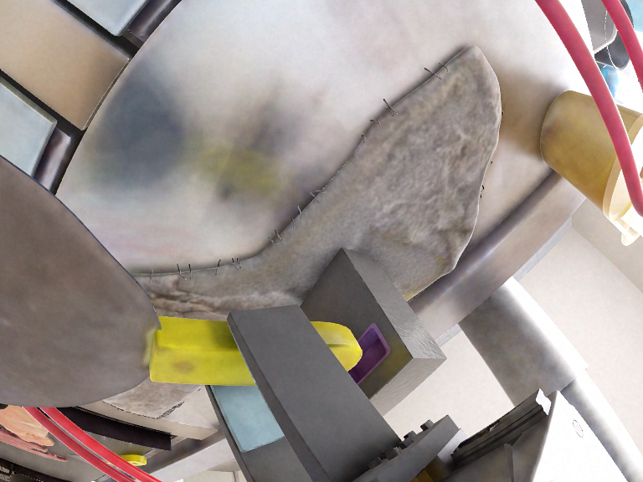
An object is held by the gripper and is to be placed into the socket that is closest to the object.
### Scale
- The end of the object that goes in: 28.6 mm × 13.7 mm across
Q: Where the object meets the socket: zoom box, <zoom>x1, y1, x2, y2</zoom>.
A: <zoom>110, 82, 510, 482</zoom>
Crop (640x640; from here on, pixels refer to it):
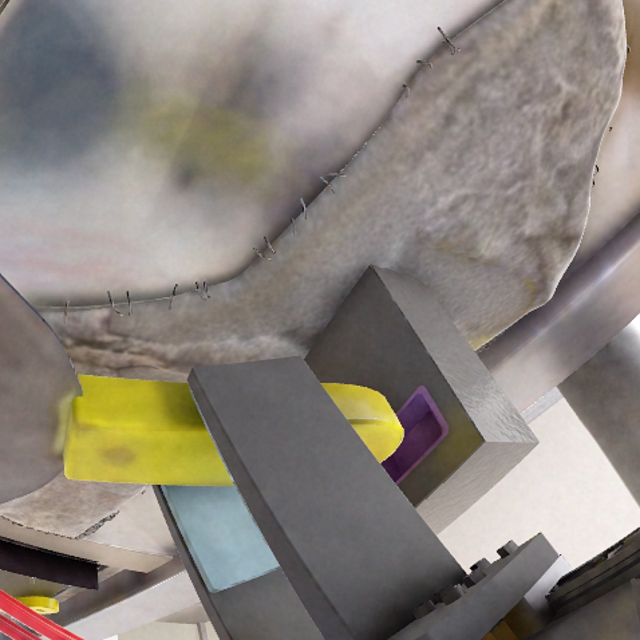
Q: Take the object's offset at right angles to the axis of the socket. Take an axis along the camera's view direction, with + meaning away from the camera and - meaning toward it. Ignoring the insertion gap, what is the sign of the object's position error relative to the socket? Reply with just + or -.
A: -
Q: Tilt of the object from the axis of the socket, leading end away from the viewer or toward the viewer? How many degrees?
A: 1° away
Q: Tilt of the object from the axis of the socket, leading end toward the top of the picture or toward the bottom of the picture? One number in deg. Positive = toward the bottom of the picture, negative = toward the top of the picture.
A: -6
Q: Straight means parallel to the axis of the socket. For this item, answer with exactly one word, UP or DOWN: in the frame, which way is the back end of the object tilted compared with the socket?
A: DOWN
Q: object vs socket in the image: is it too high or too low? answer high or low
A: high
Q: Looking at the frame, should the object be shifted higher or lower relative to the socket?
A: Lower
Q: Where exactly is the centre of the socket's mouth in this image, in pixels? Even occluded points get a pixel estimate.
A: [402, 442]
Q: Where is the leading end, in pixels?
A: [388, 433]
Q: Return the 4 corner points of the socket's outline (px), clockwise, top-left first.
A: [420, 390], [444, 432], [385, 491], [367, 450]
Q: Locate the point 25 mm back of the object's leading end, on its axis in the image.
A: [322, 436]
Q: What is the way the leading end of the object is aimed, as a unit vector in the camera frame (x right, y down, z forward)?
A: [0.80, 0.19, 0.57]
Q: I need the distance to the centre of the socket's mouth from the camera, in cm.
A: 17.2 cm
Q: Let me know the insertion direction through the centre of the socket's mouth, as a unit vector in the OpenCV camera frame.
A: [0.80, 0.29, 0.52]
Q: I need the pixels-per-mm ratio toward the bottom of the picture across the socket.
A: 2.9
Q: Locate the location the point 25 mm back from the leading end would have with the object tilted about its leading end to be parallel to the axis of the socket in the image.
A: [322, 427]
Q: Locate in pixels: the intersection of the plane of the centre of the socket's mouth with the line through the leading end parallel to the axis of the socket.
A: [417, 436]
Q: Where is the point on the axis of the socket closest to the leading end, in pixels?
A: [373, 440]
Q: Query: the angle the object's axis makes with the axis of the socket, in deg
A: 6
